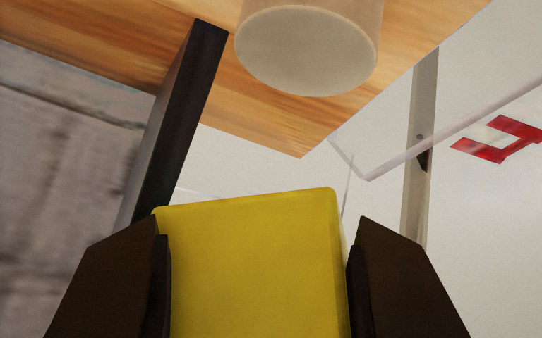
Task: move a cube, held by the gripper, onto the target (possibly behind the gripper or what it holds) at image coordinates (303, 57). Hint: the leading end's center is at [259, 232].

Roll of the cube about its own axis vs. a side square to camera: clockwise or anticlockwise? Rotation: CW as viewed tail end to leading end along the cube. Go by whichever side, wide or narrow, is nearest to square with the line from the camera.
anticlockwise

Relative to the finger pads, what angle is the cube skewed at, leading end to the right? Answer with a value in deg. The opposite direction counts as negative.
0

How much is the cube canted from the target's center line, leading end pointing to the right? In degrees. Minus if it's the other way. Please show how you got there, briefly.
Leading end at [259, 232]
10 mm back along its center line: [260, 287]
If it were straight, that would be at [248, 287]
The difference has a component of 11.9 px to the right
At about 6.01 px/mm, that's 11.9 / 6.01 = 2.0 mm
Its tail end leans asin(2.0 / 10) = 12° that way, so its leading end points to the left
Final answer: -12

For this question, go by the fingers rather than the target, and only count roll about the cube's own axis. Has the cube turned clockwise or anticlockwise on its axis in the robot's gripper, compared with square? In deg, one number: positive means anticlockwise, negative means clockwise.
13

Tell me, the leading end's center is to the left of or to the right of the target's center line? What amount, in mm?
left, 2.0 mm

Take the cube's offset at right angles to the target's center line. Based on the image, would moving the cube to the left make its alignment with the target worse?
Yes

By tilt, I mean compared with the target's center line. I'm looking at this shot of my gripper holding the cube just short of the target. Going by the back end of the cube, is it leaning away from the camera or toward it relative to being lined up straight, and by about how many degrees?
Toward the camera, 5°

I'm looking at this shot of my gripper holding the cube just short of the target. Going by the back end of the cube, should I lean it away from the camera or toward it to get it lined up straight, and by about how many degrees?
Away from the camera, 5°

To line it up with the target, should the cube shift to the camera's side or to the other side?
the camera's side

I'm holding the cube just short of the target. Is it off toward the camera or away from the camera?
It's off away from the camera.

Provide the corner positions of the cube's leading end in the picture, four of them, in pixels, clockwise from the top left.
[148, 203], [334, 181], [349, 254], [203, 269]

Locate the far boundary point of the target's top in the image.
[295, 97]

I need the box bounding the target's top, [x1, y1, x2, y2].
[232, 7, 376, 98]

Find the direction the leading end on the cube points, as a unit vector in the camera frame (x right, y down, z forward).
[-0.03, -0.86, 0.51]

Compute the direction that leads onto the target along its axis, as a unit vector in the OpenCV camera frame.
[0.17, -0.88, 0.44]

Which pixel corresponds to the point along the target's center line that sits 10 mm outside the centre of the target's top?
[295, 99]

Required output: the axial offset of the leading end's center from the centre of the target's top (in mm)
37.0 mm

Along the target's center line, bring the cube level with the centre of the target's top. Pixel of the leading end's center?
[292, 61]
